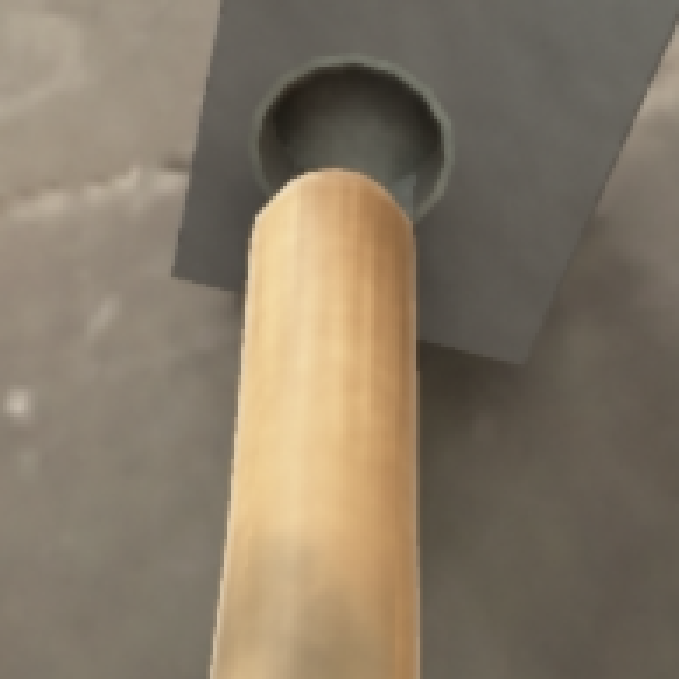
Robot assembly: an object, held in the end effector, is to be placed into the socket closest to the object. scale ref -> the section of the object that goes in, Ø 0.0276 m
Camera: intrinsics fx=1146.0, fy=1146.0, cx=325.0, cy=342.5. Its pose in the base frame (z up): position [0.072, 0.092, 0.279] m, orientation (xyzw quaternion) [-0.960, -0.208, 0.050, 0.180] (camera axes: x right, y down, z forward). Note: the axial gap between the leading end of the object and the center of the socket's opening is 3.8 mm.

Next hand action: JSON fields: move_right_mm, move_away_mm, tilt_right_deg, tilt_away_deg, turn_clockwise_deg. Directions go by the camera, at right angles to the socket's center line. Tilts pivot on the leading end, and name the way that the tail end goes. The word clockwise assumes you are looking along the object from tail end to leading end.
{"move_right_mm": 0.9, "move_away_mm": -11.2, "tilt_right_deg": -8, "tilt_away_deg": -10, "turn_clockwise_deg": 0}
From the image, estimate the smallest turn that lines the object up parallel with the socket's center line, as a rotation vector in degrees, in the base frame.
[-9, -7, -6]
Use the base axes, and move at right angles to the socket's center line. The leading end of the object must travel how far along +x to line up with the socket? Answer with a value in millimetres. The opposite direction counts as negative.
0
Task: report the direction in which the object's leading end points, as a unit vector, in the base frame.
[-0.40, 0.84, -0.36]
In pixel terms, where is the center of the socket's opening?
(350, 151)
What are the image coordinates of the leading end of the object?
(332, 217)
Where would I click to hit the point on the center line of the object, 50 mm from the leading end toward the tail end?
(335, 445)
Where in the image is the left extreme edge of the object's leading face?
(266, 210)
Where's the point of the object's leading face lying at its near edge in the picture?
(344, 165)
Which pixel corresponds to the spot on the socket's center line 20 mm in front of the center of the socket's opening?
(339, 210)
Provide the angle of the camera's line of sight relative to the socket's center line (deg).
28°
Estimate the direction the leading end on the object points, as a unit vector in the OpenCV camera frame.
[0.00, -0.74, 0.67]
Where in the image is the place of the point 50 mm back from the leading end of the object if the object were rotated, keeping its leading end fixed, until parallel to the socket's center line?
(297, 399)
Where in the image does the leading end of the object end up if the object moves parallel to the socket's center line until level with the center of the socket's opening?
(335, 206)
